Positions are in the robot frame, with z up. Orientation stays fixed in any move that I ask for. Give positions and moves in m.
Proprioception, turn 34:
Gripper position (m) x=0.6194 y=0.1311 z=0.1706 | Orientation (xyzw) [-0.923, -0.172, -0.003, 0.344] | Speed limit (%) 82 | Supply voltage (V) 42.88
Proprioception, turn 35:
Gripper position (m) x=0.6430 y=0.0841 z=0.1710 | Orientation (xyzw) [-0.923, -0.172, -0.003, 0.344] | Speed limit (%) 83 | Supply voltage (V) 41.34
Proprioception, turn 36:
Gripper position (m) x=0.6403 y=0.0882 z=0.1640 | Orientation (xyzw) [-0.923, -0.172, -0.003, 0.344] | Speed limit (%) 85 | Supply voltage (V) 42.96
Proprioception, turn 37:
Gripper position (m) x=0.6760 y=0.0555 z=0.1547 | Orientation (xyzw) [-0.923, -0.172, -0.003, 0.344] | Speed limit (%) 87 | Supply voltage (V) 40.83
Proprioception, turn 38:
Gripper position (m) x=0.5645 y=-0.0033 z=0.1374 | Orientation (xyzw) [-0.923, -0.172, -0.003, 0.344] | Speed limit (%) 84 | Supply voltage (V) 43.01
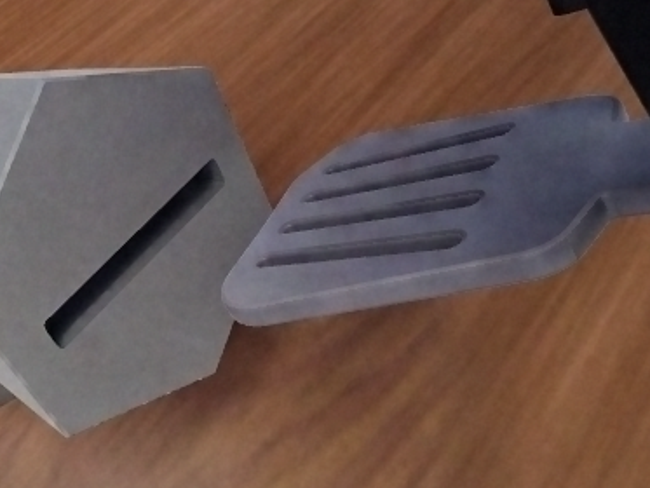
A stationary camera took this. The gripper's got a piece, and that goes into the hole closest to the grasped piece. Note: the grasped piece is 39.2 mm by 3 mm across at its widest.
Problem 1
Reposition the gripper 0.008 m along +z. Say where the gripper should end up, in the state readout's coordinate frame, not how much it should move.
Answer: x=0.5645 y=-0.0033 z=0.1454

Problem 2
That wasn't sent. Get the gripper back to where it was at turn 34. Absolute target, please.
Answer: x=0.6194 y=0.1311 z=0.1706
